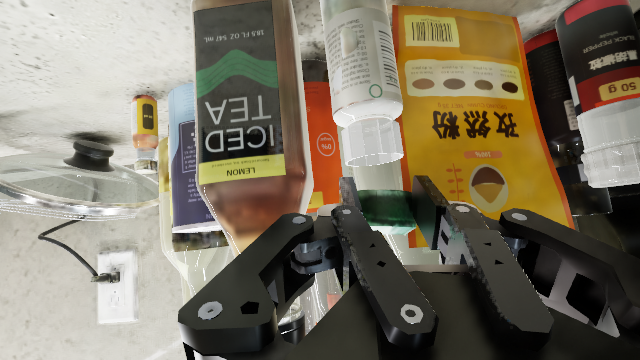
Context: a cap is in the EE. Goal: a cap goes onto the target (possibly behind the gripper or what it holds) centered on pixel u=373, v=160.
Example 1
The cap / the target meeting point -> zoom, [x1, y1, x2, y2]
[320, 130, 440, 250]
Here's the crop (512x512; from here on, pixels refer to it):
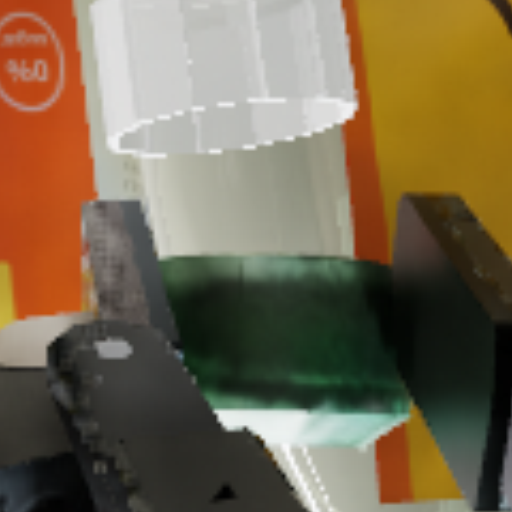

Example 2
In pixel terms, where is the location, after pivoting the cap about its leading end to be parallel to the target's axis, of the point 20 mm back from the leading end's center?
[270, 420]

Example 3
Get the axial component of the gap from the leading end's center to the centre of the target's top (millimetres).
19.2 mm

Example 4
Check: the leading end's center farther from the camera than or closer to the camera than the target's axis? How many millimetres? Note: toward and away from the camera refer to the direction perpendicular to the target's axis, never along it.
Can't tell exactly from this view: somewhere between 6.0 mm closer and 7.0 mm farther. I'd look again from closer, or from another side.

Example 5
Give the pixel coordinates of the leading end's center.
[250, 270]

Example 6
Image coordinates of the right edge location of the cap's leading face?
[403, 269]

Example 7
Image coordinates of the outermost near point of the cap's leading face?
[248, 251]

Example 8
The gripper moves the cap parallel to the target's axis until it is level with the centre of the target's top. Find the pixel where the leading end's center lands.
[231, 130]

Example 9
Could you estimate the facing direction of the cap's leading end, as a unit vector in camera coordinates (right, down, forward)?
[0.01, -0.99, 0.15]

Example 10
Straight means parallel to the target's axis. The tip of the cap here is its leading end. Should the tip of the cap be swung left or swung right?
It should be swung left.

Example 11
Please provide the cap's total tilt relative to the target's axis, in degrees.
7 degrees
